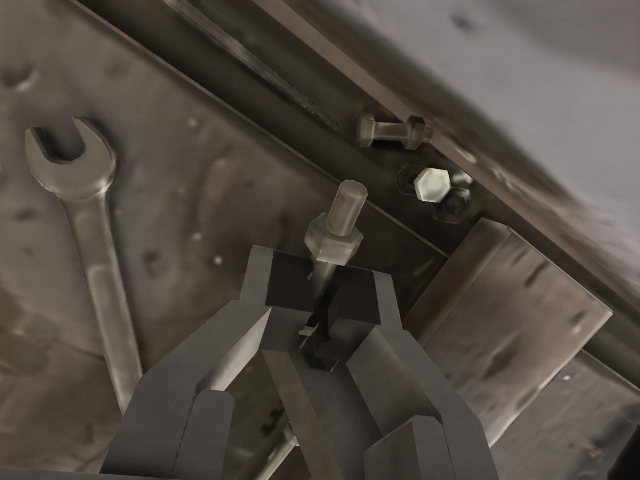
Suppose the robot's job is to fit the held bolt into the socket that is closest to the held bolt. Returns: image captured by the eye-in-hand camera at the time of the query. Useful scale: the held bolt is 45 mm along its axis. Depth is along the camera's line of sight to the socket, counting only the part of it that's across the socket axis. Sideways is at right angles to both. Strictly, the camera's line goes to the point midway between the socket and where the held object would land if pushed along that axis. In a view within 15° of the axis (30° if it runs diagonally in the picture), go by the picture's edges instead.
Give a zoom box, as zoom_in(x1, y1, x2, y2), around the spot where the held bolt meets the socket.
zoom_in(190, 210, 420, 440)
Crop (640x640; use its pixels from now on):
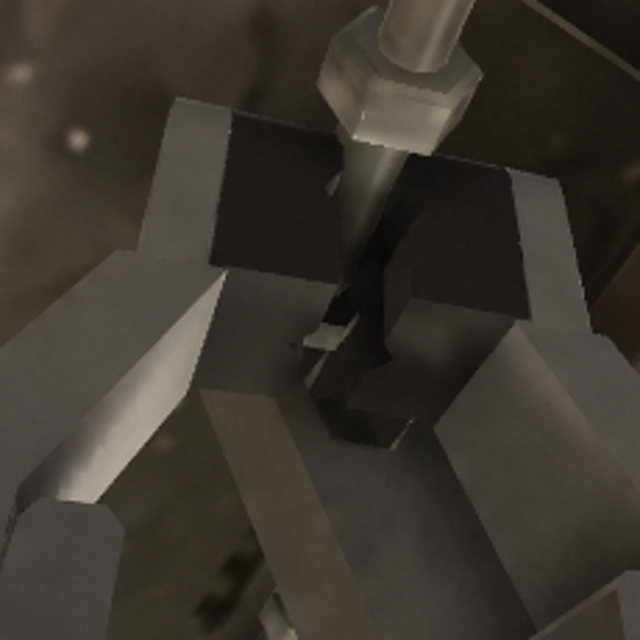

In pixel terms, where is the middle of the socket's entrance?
(364, 391)

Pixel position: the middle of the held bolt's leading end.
(304, 303)

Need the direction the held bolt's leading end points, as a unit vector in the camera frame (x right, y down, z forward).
[-0.29, 0.74, 0.61]

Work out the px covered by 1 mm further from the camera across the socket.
8.6

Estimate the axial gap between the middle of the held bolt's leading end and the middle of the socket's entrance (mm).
7

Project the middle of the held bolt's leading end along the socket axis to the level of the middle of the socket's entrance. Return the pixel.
(288, 337)

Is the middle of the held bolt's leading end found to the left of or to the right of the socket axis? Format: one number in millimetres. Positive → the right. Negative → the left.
-10

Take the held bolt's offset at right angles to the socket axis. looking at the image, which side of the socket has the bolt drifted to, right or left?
left

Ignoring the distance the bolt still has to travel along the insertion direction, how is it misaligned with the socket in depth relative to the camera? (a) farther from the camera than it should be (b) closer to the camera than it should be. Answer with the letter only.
a

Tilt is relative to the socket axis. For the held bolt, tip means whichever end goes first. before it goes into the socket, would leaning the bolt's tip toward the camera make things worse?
yes

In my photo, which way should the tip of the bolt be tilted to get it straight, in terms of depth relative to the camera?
Away from the camera
